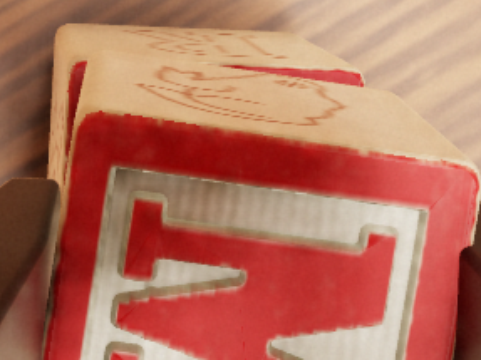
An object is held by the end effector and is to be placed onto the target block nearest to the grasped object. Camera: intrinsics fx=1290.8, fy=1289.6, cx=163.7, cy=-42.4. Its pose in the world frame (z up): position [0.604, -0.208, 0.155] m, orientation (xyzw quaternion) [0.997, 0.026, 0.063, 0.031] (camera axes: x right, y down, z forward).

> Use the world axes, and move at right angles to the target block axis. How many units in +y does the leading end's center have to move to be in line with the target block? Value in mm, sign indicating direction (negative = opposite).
-0.2
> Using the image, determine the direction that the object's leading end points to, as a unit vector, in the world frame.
[0.10, 0.01, -1.00]
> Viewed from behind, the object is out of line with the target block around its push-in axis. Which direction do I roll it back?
Counterclockwise
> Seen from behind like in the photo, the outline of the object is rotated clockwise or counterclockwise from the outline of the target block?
clockwise
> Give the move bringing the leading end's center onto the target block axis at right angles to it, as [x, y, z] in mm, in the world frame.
[-0.2, -0.2, 0.0]
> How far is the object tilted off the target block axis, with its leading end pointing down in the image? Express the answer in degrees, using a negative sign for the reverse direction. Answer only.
0
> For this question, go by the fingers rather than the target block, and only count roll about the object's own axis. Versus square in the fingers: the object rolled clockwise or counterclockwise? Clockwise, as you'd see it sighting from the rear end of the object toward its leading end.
Clockwise
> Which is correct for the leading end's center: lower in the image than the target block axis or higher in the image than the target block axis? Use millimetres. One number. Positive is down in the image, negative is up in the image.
-0.2
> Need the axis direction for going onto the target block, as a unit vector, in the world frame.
[0.00, 0.00, -1.00]
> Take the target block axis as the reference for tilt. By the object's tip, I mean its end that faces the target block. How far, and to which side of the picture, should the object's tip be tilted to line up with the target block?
6° to the left
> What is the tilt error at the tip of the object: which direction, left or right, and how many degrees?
Right, 6°
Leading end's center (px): (222, 222)
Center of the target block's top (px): (211, 212)
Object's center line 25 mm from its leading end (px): (245, 314)
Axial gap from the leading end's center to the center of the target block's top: 4.6 mm
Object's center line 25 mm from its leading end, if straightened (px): (277, 310)
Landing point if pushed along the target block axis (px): (214, 210)
